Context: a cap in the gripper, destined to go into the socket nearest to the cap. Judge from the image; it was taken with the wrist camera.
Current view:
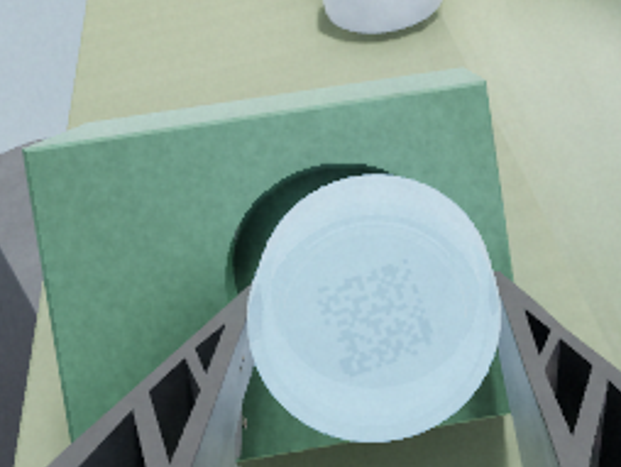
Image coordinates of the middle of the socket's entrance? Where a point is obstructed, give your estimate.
(341, 276)

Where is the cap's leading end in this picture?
(375, 288)

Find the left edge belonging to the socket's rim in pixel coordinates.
(225, 276)

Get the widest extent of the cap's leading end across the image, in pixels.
235 px

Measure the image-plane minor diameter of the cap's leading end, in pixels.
223 px

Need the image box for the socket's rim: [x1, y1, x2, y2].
[225, 163, 455, 389]

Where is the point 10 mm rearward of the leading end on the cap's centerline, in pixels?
(374, 317)

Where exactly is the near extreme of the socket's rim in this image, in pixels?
(344, 162)

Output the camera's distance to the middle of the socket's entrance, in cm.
13.4 cm

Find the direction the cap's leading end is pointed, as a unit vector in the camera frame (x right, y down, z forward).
[-0.05, -0.12, 0.99]

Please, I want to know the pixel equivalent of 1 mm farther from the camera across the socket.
6.8

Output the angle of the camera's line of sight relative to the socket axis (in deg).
17°

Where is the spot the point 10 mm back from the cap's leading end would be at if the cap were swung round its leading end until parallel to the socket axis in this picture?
(376, 312)

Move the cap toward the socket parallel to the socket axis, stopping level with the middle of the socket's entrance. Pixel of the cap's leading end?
(375, 276)

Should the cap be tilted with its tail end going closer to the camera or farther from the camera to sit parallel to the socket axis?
Closer

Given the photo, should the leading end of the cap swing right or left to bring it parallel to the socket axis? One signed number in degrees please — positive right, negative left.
-1
